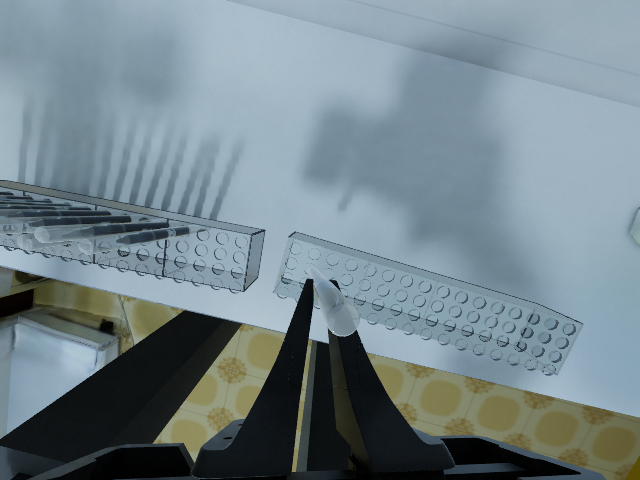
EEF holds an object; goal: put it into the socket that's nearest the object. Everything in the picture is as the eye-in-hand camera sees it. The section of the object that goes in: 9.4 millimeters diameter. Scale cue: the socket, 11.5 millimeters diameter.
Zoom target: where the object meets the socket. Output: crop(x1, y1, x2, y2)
crop(270, 220, 370, 320)
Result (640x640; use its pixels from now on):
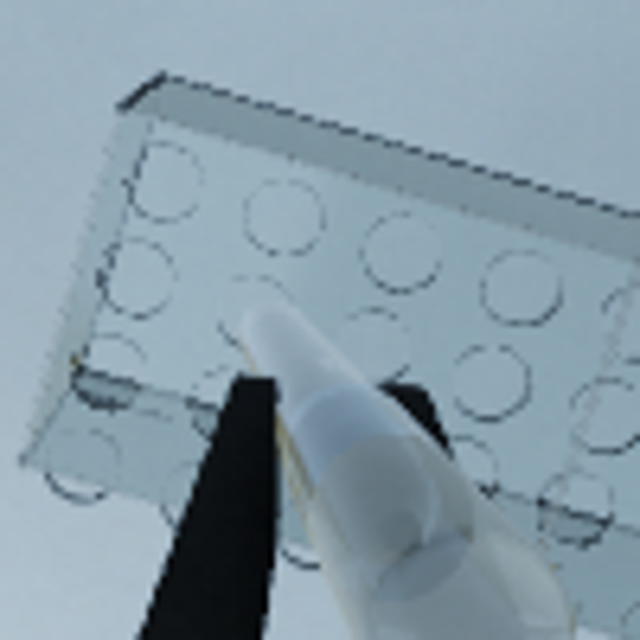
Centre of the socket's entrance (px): (254, 314)
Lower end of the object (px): (272, 334)
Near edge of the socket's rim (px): (264, 278)
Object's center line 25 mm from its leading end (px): (286, 355)

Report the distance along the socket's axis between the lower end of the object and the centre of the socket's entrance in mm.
Unclear from this far: probably 12 to 34 mm. A closer look would settle it.
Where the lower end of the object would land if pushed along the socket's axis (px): (281, 298)
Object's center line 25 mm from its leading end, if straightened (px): (257, 393)

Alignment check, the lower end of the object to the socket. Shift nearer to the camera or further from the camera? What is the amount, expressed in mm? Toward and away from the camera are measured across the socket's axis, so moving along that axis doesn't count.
Further, 3.5 mm

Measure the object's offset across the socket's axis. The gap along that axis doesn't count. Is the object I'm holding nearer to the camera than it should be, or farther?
It's nearer than it should be.

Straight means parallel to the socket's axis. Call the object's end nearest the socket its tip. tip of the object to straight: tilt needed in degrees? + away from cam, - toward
-12.3°

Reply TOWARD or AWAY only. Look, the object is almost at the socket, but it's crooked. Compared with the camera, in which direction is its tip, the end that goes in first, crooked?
AWAY

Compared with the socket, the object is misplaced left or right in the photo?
Right

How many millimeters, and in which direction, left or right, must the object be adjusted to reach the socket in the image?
3.3 mm, left

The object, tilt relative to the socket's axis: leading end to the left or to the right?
Left

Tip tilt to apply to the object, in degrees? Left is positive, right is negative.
-4.8°
